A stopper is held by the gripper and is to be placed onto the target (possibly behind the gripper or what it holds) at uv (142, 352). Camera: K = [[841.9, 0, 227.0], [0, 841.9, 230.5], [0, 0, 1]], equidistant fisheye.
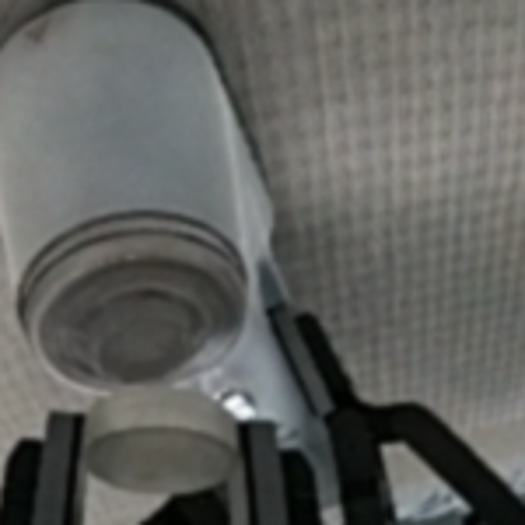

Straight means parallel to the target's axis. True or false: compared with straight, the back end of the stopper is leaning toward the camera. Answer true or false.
false

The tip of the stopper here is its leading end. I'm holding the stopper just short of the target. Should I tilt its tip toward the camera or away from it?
Away from the camera.

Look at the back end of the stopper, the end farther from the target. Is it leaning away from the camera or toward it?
Away

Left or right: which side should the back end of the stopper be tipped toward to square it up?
Right

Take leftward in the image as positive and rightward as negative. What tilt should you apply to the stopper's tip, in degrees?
10°

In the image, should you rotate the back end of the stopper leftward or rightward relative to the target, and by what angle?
Rightward, 10°

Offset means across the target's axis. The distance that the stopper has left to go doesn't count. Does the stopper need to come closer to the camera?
No.

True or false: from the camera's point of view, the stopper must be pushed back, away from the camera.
True
